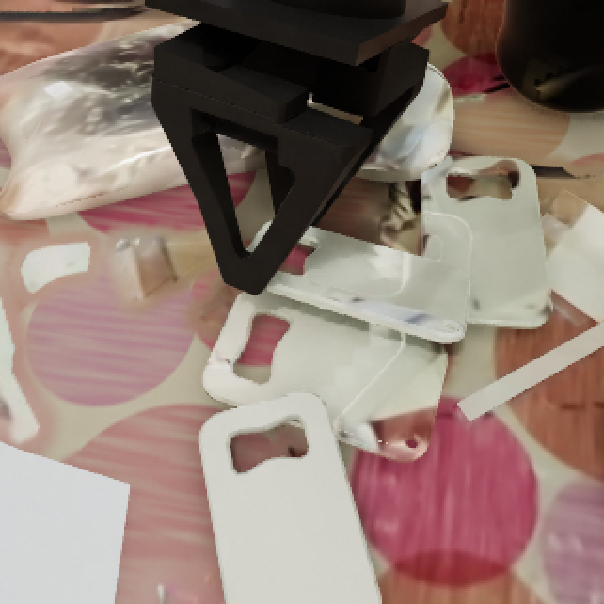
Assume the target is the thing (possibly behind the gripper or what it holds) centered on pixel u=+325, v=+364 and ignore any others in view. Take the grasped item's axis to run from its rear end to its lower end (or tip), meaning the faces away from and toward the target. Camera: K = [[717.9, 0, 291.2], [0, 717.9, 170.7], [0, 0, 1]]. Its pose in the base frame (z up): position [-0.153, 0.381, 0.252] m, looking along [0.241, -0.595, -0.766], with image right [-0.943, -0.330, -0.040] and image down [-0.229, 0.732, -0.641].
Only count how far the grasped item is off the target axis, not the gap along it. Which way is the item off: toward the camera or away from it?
Away from the camera, 27.9 mm.
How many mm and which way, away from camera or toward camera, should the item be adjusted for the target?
27.9 mm toward the camera.
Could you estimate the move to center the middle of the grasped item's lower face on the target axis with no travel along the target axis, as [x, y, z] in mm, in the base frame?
[2.3, 29.6, 0.0]
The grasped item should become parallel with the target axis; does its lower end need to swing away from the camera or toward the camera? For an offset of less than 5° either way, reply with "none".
Away
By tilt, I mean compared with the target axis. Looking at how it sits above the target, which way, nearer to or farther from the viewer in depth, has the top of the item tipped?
Away from the viewer
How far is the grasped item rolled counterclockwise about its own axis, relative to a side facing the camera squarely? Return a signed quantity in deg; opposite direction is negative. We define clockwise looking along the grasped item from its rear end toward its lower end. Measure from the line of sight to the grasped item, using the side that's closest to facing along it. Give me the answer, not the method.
-4
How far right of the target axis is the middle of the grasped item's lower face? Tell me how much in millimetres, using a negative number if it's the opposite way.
10.1
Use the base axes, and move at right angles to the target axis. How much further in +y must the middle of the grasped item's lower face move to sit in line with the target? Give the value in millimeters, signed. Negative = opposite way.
29.6
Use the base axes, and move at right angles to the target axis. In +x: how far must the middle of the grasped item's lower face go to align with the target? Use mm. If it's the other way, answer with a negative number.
2.3
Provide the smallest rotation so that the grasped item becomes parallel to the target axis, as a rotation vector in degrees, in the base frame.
[-28, 2, 0]
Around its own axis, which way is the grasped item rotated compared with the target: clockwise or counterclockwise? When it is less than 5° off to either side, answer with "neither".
neither
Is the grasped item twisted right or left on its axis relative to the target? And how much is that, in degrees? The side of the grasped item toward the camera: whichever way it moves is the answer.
2° right
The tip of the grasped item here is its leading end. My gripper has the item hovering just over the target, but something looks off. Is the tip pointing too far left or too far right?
Too far left.
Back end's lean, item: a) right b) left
a
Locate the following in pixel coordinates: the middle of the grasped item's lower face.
[355, 280]
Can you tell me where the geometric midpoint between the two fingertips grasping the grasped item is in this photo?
[269, 257]
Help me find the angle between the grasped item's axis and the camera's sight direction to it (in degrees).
58
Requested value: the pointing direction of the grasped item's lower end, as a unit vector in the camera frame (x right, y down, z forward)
[-0.16, 0.90, 0.41]
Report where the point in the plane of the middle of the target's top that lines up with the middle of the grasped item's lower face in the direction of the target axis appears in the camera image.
[354, 298]
